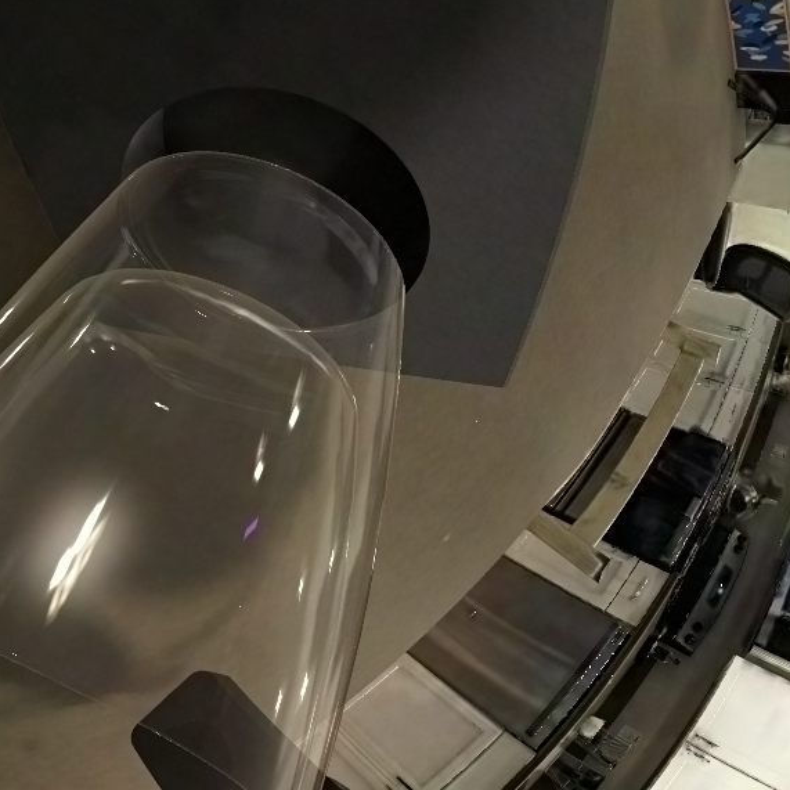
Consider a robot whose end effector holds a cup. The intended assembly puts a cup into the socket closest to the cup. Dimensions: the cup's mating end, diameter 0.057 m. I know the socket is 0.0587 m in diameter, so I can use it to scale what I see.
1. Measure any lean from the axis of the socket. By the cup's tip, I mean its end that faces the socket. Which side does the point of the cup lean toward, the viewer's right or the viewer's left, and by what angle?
The viewer's right, 3°

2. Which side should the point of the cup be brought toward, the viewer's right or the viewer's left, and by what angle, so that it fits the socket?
The viewer's left, 3°

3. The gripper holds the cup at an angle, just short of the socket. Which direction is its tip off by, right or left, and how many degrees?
Right, 3 degrees

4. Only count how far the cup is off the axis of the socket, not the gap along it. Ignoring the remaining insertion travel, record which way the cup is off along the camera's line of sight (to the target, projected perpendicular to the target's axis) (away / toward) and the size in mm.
Toward, 3.1 mm

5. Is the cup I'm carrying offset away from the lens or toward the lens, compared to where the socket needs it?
It's offset toward the lens.

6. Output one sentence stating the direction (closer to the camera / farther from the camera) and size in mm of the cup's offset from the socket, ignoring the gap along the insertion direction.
The cup is 3.1 mm closer to the camera.

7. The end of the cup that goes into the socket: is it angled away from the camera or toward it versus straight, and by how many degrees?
Toward the camera, 8°

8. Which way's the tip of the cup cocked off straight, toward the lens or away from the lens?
Toward
